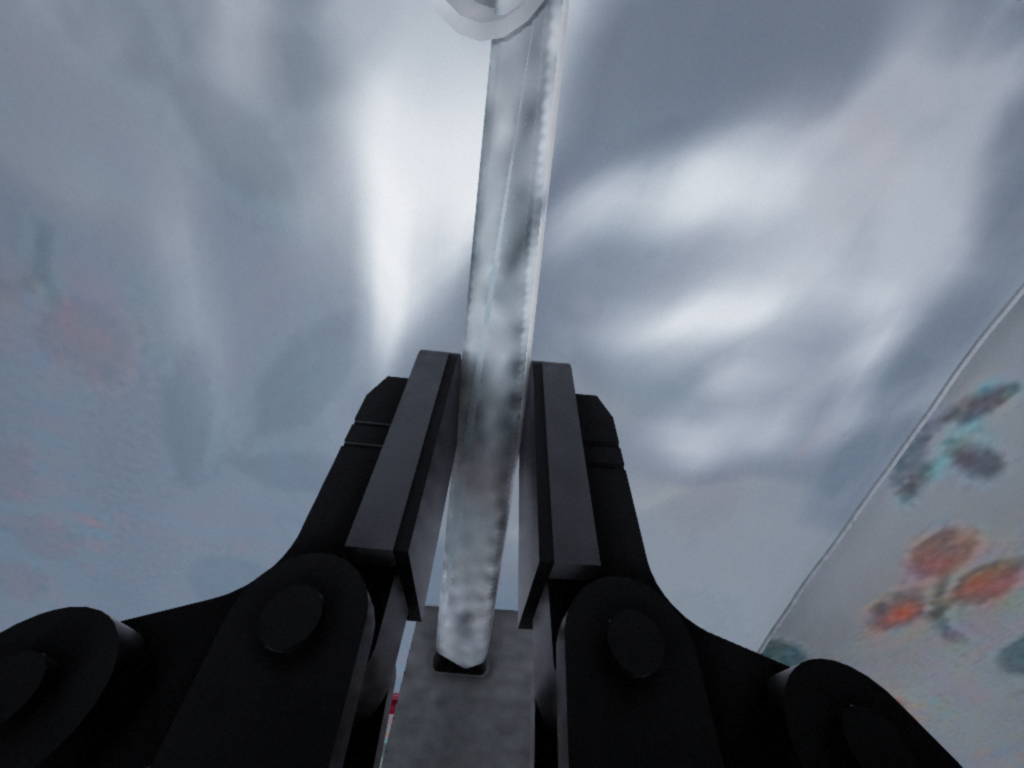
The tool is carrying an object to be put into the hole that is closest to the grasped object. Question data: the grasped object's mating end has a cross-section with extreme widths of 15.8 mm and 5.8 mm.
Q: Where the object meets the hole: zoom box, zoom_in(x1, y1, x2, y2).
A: zoom_in(340, 440, 580, 680)
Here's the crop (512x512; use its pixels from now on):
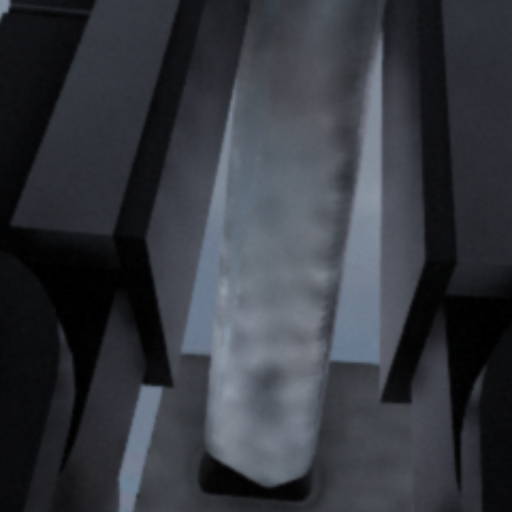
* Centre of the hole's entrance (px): (256, 473)
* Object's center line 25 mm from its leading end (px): (271, 362)
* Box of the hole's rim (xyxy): [197, 446, 313, 501]
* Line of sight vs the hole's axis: 30.0 degrees
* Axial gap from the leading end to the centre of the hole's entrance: 1.6 mm
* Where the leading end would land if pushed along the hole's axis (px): (258, 473)
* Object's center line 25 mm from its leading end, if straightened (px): (274, 349)
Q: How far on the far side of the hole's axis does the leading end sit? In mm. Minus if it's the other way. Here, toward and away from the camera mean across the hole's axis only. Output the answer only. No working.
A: 0.0
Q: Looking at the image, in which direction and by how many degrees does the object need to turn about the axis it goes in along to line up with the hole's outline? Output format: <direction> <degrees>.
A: counterclockwise 15.4
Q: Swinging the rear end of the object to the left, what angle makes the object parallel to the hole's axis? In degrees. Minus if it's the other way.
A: -0.4
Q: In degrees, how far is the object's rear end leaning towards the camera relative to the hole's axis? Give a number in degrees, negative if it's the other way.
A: 4.1
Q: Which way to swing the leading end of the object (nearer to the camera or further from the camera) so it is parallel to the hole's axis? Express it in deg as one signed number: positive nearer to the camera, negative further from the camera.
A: 4.1
